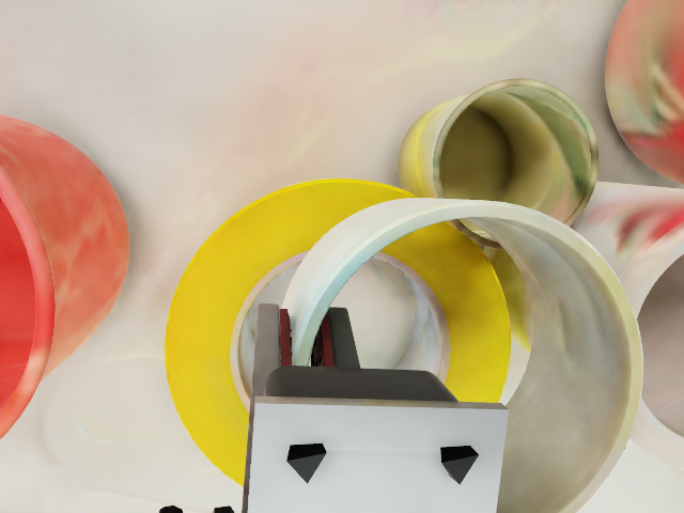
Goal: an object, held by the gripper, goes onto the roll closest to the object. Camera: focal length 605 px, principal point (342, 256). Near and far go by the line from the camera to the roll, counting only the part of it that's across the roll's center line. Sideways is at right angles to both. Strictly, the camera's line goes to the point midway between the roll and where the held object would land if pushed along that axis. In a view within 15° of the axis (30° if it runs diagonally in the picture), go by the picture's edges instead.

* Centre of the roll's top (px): (341, 354)
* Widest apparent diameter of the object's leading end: 273 px
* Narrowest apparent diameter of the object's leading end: 258 px
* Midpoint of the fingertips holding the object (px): (300, 333)
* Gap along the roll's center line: 32.9 mm
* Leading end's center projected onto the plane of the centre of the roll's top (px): (399, 310)
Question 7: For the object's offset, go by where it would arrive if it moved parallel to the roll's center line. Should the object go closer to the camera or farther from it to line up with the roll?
Farther
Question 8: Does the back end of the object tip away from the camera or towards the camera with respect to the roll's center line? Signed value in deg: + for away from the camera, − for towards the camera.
-1
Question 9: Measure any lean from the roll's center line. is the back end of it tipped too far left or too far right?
right
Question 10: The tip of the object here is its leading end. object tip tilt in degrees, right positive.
-5
